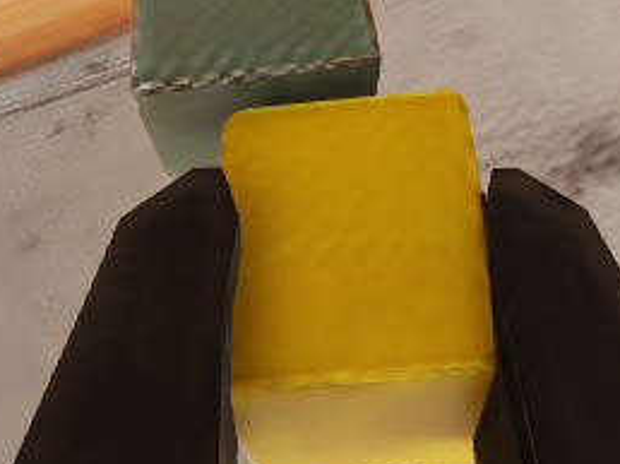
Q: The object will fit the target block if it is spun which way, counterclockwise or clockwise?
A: clockwise
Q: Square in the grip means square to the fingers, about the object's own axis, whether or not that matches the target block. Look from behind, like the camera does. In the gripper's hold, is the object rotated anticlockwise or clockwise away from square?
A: It's rotated anticlockwise by 8 degrees.
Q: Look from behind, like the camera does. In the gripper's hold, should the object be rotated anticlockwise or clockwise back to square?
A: It should be rotated clockwise by 8 degrees.
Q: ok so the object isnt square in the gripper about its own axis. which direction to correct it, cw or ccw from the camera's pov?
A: cw
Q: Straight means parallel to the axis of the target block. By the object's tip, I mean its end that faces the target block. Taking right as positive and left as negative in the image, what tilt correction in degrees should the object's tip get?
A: -7°
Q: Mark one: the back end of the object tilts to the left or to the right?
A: left
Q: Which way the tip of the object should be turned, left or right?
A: It should be turned to the left.
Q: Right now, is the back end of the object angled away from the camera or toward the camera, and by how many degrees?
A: Toward the camera, 11 degrees
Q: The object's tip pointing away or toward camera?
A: away
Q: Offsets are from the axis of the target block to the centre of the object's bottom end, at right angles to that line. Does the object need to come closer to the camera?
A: Yes.
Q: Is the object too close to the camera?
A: No.
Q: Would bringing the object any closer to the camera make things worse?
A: No
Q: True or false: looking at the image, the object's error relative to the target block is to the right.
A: True
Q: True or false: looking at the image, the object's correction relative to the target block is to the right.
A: False
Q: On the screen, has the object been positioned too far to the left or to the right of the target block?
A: It has been positioned too far to the right.
